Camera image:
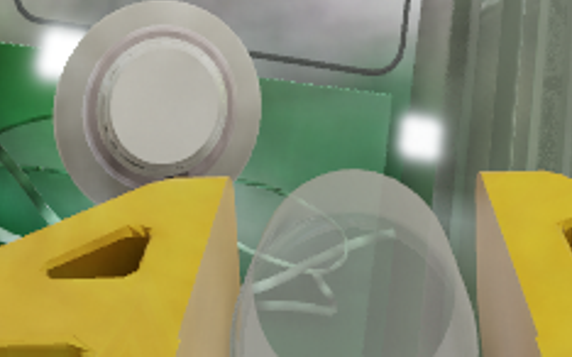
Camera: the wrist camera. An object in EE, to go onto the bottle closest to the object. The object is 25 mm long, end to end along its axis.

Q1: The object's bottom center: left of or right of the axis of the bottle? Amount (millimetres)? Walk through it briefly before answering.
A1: Bottom at (354, 280), bottle at (164, 104)
Gap along the axis ≈ 33.4 mm
Pushed straight on, it lands at (310, 246)
Its miss has a component of 149.0 px right
Scale that way ≈ 9.5 px/mm
Offset = 149.0 / 9.5 = 15.7 mm
Answer: Right, 15.7 mm
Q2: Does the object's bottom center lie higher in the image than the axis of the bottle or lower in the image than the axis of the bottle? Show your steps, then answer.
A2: Bottom at (354, 280), bottle at (164, 104)
Gap along the axis ≈ 33.4 mm
Pushed straight on, it lands at (310, 246)
Its miss has a component of 141.6 px down in the image
Scale that way ≈ 10.44 px/mm
Offset = 141.6 / 10.44 = 13.6 mm
Answer: Lower
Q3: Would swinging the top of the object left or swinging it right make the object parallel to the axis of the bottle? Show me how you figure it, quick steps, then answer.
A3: Bottom at (354, 280)
20 mm back along its center line: (353, 333)
If it were straight, that would be at (395, 312)
The difference has a component of 41.3 px left
At about 14.88 px/mm, that's 41.3 / 14.88 = 2.8 mm
Its top leans asin(2.8 / 20) = 8° that way, so its bottom points right
Answer: Right
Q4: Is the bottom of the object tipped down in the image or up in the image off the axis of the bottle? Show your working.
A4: Bottom at (354, 280)
20 mm back along its center line: (353, 333)
If it were straight, that would be at (395, 312)
The difference has a component of 20.7 px down in the image
At about 17.19 px/mm, that's 20.7 / 17.19 = 1.2 mm
Its top leans asin(1.2 / 20) = 3° that way, so its bottom points up in the image
Answer: Up
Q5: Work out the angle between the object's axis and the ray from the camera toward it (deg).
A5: 9 deg
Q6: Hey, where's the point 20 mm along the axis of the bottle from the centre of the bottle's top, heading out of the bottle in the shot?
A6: (165, 101)
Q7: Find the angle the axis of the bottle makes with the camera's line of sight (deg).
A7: 1 deg
